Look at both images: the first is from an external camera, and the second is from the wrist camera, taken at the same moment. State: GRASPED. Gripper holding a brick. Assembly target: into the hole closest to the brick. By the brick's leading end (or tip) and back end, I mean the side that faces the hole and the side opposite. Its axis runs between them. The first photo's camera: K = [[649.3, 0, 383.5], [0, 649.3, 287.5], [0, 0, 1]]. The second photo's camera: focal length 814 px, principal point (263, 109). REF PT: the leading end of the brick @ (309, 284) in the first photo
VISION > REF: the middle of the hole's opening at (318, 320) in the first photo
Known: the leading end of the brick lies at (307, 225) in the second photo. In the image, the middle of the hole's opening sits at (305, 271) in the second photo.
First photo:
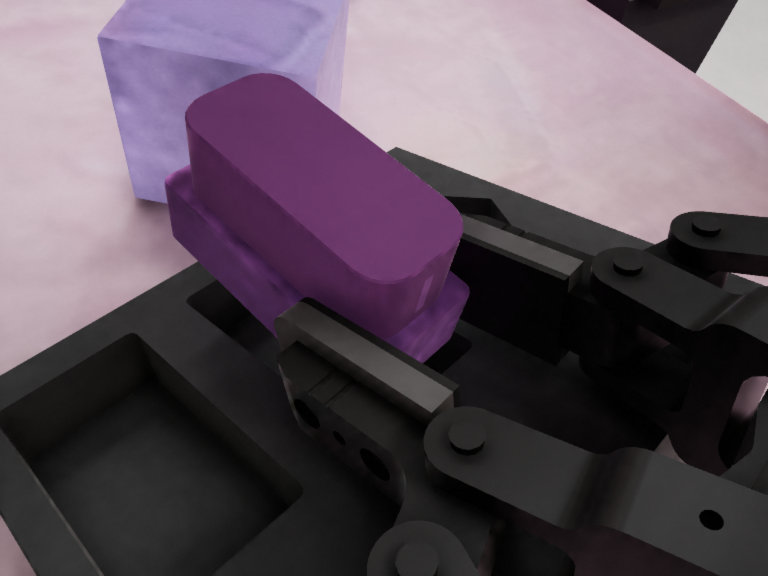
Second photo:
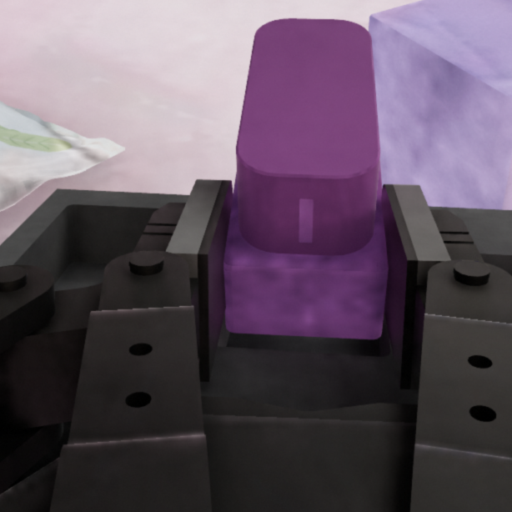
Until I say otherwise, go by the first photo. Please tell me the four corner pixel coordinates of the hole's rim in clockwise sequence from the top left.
(182, 300), (287, 236), (476, 344), (364, 441)
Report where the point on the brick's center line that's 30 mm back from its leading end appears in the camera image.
(318, 191)
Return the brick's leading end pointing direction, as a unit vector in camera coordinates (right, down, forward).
[-0.15, 0.59, 0.80]
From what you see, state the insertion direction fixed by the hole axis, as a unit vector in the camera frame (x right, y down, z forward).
[0.10, 0.76, 0.64]
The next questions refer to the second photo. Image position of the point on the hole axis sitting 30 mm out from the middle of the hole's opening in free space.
(309, 143)
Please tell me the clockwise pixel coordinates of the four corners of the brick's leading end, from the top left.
(252, 139), (370, 143), (382, 340), (224, 333)
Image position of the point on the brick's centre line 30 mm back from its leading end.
(310, 113)
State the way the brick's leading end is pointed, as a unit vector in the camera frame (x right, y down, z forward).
[0.01, 0.83, 0.56]
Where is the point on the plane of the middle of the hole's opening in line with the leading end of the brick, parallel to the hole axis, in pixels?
(306, 270)
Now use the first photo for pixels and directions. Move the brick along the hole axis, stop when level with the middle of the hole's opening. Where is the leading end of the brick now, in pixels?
(317, 319)
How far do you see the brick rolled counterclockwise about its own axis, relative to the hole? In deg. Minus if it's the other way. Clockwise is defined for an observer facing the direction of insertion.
1
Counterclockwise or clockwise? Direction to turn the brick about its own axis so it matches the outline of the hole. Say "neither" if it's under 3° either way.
neither
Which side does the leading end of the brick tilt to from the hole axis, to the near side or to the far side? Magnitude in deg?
Far side, 17°
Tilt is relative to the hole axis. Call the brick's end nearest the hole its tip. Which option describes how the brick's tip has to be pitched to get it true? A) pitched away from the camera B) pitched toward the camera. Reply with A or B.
B
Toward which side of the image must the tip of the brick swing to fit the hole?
Right
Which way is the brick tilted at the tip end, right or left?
Left
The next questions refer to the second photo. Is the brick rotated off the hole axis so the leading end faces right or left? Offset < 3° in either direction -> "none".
none
